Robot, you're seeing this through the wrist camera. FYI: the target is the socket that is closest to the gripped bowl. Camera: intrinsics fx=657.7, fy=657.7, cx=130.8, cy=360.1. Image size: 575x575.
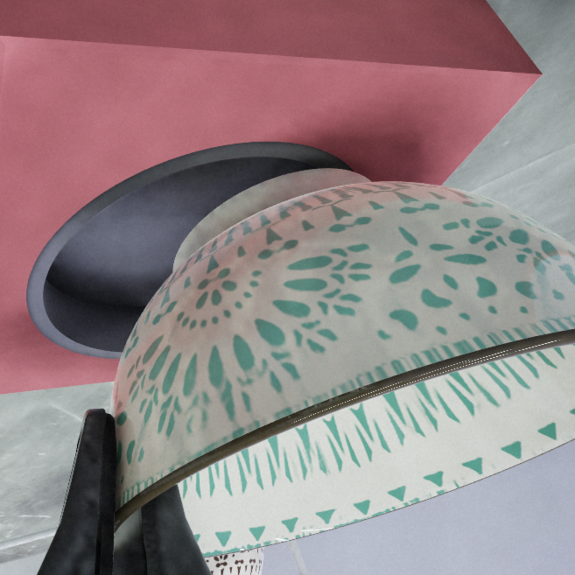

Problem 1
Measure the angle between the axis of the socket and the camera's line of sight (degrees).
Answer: 59°

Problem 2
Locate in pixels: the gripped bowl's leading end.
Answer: (274, 243)

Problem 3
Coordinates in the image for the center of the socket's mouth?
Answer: (197, 273)

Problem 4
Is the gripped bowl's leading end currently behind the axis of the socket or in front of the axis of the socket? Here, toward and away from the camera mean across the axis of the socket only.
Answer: in front

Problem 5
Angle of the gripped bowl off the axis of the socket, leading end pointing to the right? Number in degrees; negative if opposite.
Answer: 0

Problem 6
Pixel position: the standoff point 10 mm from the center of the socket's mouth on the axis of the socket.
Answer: (208, 305)

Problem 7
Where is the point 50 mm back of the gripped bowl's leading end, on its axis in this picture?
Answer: (351, 425)

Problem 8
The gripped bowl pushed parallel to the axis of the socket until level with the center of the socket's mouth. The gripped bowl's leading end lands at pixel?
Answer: (272, 239)

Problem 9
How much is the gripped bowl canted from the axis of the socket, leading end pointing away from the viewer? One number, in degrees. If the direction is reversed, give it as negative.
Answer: 0

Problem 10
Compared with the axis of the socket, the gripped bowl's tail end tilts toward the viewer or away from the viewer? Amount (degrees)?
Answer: 0°

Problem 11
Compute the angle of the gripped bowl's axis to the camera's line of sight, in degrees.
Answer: 59°

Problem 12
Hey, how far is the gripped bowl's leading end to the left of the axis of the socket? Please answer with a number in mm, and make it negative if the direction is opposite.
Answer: -21

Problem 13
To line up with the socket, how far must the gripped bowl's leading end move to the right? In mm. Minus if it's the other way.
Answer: -21

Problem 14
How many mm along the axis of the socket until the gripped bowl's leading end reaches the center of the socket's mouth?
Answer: 1 mm
